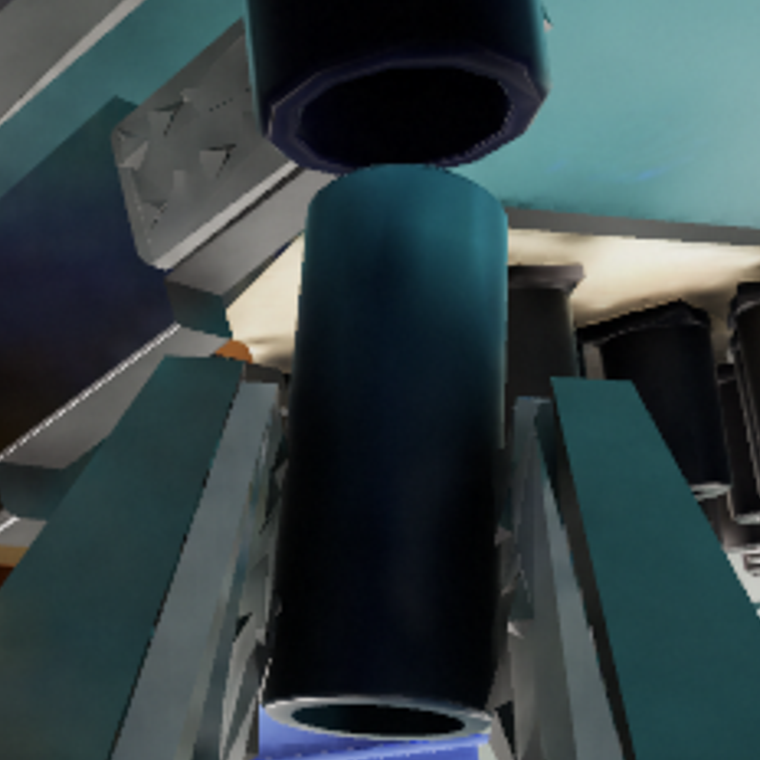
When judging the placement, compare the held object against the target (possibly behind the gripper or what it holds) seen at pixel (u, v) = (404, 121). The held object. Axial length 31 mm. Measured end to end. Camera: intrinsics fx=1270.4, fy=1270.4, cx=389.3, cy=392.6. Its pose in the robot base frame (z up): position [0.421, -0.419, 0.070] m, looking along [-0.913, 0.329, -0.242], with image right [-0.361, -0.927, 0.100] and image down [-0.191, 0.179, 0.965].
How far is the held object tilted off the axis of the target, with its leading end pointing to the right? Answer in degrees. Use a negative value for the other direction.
8

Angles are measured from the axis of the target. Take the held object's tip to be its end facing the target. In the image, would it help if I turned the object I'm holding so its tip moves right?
No

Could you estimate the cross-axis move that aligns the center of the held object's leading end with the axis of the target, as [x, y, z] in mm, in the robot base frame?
[-1.2, -0.1, 0.0]

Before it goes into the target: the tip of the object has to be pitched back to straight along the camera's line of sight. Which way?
Toward the lens

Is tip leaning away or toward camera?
away
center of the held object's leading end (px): [407, 217]
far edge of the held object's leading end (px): [410, 267]
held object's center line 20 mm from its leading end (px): [389, 521]
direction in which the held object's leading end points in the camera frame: [0.06, -0.91, 0.41]

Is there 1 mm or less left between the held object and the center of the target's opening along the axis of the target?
no
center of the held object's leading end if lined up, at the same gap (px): [415, 222]
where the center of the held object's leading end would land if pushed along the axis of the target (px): [396, 115]
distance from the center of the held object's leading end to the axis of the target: 1.2 mm
